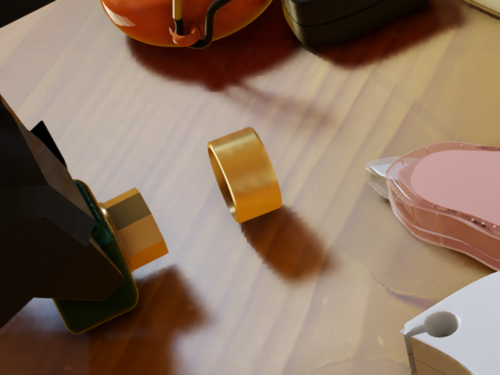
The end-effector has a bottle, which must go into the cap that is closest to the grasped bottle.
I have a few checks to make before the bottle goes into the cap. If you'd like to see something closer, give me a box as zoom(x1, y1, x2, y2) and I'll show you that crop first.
zoom(20, 110, 280, 370)
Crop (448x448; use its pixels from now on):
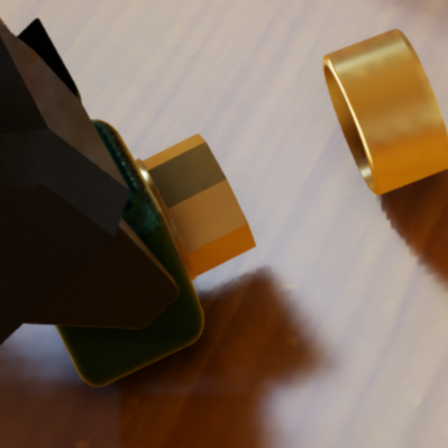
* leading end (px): (228, 188)
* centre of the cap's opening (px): (348, 126)
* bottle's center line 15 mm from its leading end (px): (160, 220)
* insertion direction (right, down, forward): [0.93, -0.36, 0.13]
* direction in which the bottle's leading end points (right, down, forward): [0.89, -0.42, 0.15]
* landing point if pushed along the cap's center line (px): (355, 140)
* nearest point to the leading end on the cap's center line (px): (222, 174)
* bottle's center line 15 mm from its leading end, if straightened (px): (158, 215)
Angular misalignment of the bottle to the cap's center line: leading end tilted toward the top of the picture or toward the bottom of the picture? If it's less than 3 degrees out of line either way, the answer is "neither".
up
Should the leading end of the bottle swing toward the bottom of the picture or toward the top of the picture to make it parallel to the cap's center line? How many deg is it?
down, 4 degrees
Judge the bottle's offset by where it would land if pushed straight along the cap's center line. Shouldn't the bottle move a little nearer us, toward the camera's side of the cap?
No
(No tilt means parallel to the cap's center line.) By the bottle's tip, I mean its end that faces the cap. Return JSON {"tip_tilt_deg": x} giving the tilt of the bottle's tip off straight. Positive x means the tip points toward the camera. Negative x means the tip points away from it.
{"tip_tilt_deg": -2}
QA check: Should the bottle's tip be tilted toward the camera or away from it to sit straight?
The tip should be tilted 2° toward the camera.
